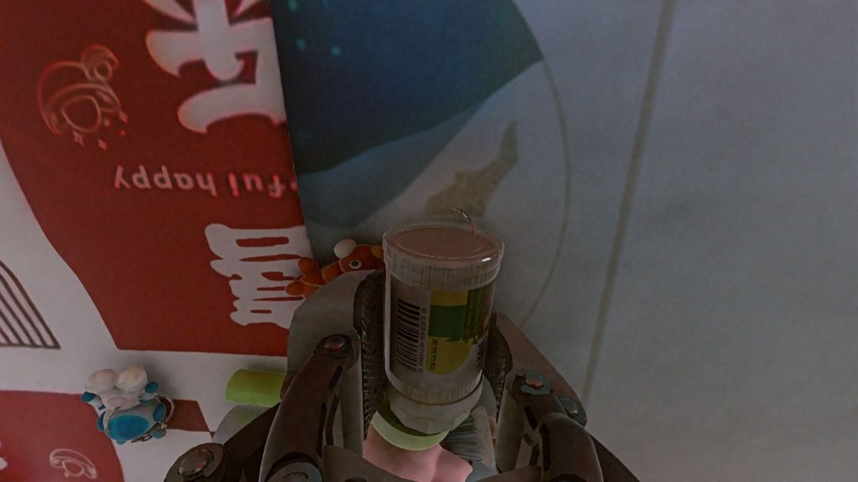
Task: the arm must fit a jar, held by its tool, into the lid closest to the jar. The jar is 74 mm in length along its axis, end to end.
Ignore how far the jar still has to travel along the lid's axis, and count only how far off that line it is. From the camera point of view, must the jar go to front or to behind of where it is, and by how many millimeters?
To behind, 4.3 mm
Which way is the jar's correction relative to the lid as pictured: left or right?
Left
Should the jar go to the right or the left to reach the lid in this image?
The left
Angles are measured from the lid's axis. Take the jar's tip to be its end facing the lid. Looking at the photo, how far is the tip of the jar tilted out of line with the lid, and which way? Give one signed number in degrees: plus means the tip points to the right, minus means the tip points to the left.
13.5°
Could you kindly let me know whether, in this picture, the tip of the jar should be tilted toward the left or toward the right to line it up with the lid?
The tip should be tilted toward the left.
